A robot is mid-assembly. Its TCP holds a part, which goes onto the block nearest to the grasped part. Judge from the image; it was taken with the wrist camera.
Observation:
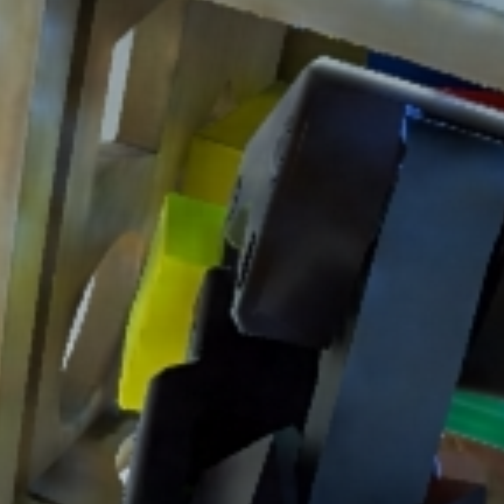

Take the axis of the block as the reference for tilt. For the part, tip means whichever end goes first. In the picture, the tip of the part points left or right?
left
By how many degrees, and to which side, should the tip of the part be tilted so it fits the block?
23° to the right
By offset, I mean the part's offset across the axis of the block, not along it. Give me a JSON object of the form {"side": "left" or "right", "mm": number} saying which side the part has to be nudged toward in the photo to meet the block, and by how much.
{"side": "left", "mm": 15}
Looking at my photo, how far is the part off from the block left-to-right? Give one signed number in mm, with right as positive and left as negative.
+15 mm
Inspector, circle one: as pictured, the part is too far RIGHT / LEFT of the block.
Right
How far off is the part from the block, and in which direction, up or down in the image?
3 mm up
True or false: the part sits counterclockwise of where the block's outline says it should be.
False.
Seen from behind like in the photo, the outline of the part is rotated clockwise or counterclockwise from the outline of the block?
clockwise
